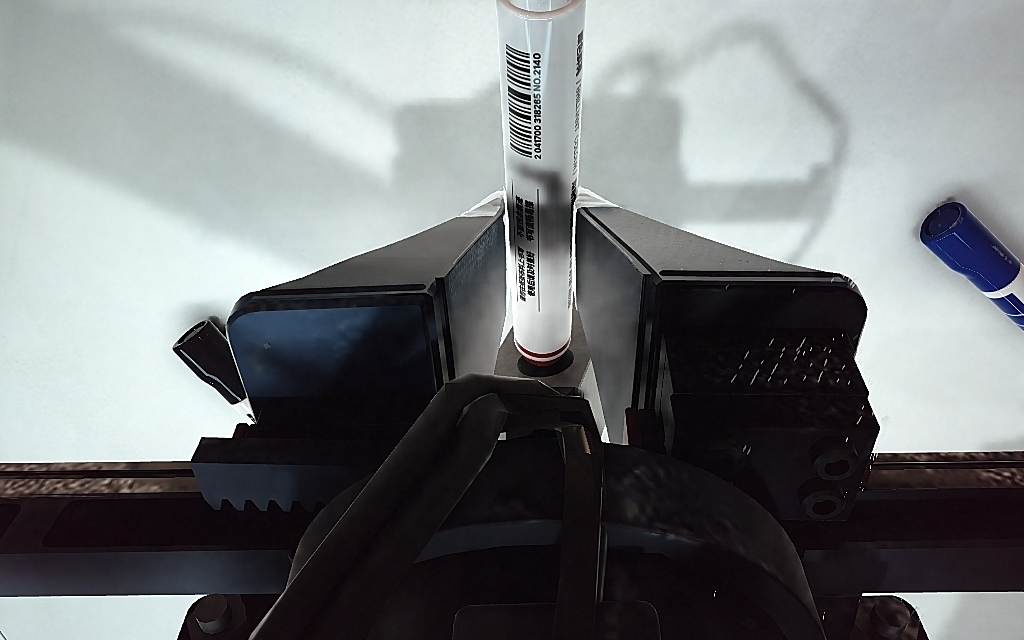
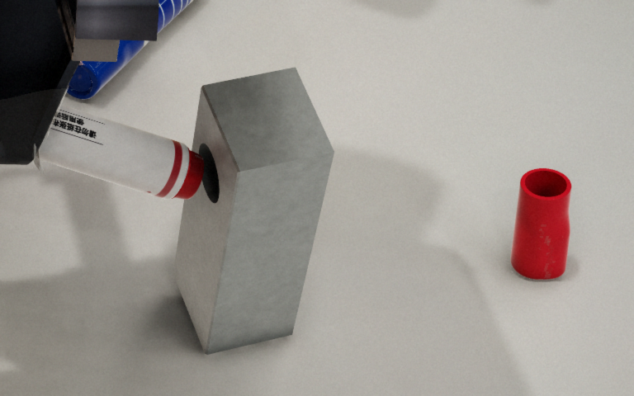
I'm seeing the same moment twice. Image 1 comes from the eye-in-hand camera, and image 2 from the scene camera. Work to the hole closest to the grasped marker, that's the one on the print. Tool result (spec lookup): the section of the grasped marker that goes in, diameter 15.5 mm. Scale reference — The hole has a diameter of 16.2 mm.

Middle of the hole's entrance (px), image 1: [545, 360]
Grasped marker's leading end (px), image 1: [542, 348]
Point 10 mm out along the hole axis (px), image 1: [539, 330]
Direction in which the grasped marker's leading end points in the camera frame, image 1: [0.03, 0.54, 0.84]
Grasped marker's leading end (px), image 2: [194, 176]
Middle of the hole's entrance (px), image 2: [208, 173]
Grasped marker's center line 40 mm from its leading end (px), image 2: [57, 133]
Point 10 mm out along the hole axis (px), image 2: [172, 180]
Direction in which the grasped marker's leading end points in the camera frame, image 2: [0.85, 0.27, 0.45]
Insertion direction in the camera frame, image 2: [0.93, -0.20, 0.31]
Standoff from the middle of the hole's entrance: 4 mm
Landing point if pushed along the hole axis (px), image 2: [209, 173]
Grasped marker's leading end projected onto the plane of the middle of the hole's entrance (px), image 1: [544, 361]
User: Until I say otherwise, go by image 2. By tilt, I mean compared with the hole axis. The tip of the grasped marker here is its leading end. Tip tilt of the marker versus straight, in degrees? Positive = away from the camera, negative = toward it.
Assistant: +12°
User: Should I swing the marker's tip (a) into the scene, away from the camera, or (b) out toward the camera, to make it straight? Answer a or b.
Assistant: b
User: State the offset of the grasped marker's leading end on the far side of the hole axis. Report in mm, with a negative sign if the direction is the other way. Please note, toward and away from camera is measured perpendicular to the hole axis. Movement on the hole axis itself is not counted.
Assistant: 0
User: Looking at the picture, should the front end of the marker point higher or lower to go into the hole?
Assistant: higher
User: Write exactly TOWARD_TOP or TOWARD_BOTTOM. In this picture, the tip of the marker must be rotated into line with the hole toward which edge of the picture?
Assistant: TOWARD_TOP
